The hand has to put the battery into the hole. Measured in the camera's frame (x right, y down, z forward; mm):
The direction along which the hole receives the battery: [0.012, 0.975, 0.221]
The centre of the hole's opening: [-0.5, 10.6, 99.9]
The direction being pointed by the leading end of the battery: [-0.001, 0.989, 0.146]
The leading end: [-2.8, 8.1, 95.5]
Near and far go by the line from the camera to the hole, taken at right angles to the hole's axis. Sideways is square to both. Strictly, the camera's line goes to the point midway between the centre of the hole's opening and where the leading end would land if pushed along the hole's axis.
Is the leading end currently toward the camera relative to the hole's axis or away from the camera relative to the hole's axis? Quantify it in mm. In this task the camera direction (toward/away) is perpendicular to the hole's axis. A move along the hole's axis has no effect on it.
4 mm toward
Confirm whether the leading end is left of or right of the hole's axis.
left
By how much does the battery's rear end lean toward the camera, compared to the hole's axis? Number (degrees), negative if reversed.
-4
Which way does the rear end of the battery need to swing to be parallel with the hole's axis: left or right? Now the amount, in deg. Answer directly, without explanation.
1° left
